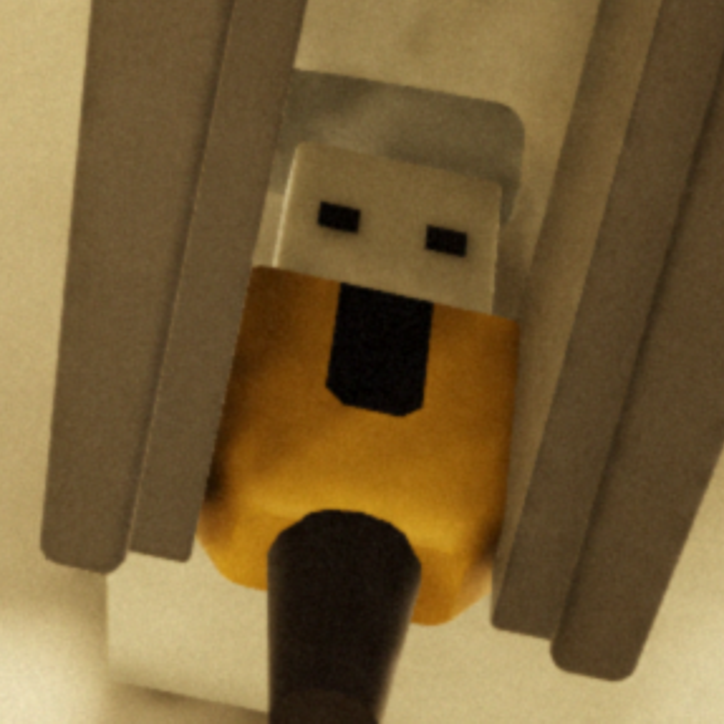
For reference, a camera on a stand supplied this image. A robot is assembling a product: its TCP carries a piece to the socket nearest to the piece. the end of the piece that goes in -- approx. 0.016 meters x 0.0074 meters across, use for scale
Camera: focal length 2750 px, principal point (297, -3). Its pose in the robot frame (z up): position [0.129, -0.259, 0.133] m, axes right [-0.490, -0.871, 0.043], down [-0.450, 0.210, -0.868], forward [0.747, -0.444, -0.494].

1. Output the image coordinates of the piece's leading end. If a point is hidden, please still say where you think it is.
(393, 188)
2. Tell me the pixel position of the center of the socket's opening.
(373, 146)
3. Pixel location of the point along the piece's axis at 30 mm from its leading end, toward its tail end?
(342, 579)
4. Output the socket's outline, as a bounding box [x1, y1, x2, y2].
[226, 57, 527, 235]
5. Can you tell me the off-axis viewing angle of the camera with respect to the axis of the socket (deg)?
34.1 degrees
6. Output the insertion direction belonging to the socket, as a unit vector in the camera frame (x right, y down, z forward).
[0.24, -0.47, 0.85]
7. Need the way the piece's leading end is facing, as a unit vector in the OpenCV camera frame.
[0.11, -0.58, 0.81]
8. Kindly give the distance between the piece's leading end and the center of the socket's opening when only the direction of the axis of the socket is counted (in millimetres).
2.9 mm
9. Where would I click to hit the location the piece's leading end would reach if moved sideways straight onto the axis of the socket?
(362, 172)
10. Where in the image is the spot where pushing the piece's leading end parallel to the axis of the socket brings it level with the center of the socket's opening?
(403, 162)
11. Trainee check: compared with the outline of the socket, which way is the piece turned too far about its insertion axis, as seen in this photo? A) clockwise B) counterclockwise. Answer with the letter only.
A
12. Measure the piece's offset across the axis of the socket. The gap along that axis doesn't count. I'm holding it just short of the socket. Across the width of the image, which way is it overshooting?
To the right.
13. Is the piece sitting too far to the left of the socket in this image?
No
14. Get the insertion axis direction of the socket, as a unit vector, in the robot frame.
[0.73, -0.68, 0.00]
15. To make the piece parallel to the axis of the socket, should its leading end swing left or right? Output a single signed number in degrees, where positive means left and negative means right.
-9.1
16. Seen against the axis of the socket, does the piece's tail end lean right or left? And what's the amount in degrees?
Right, 9.1 degrees
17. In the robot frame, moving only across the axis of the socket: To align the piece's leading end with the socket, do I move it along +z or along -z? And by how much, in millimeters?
+z, 0.7 mm
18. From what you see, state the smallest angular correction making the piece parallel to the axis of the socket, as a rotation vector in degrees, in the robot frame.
[4, 5, -8]
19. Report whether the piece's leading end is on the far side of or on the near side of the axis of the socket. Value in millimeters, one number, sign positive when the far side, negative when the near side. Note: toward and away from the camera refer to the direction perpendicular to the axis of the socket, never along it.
0.2
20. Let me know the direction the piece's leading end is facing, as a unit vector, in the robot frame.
[0.81, -0.58, 0.11]
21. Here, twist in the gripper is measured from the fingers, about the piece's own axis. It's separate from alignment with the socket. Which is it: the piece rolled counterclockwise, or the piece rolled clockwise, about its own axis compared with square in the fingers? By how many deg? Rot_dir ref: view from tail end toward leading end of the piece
Clockwise, 1.4 degrees
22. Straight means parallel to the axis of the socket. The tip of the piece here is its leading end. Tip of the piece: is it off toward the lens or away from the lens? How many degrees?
Toward the lens, 4.2°
